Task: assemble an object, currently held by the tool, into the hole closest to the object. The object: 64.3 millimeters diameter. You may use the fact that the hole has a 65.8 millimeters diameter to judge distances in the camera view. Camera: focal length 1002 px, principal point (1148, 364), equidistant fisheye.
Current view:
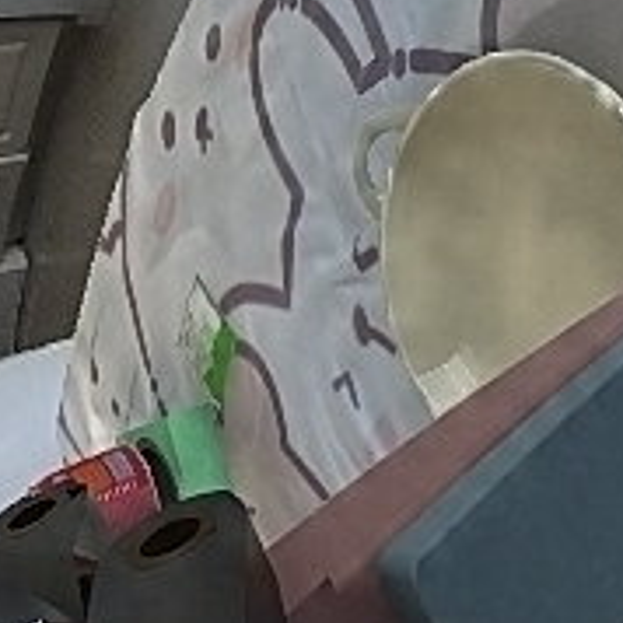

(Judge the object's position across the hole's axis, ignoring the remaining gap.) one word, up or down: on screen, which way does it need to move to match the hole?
down
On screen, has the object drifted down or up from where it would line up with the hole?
Up
